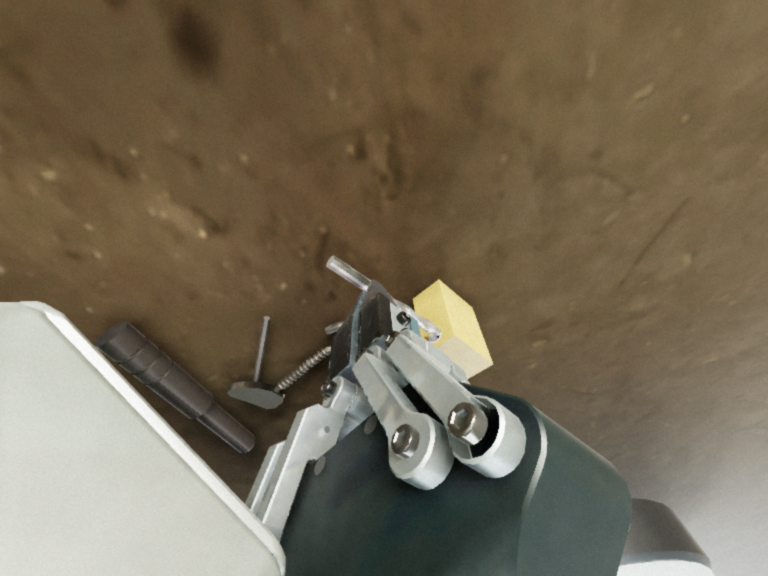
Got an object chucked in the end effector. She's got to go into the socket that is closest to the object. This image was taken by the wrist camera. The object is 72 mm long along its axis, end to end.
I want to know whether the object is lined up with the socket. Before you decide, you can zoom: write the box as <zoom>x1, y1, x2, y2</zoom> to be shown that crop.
<zoom>370, 280, 470, 380</zoom>
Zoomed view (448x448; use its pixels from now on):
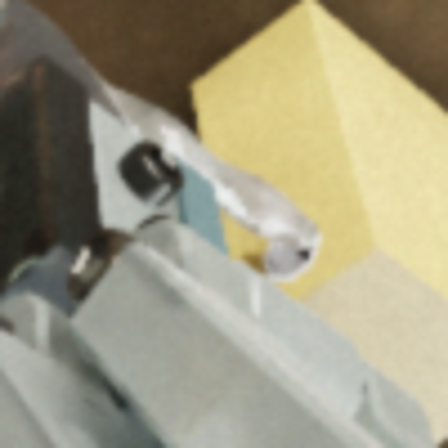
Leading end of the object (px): [300, 234]
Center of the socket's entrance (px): [291, 250]
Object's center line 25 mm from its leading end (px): [154, 137]
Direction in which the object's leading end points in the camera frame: [0.73, 0.50, 0.47]
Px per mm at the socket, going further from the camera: 5.3
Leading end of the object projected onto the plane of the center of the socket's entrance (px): [310, 242]
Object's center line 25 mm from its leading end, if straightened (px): [159, 132]
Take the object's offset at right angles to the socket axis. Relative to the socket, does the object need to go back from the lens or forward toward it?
Back from the lens, 2.0 mm.
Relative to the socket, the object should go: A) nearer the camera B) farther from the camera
B
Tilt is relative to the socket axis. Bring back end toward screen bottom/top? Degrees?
Toward screen top, 2°
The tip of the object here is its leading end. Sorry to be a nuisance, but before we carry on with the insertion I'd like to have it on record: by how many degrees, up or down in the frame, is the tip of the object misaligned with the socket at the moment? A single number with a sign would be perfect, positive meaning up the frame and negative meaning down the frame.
+2°
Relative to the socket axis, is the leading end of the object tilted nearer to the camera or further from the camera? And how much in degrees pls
Nearer, 1 deg
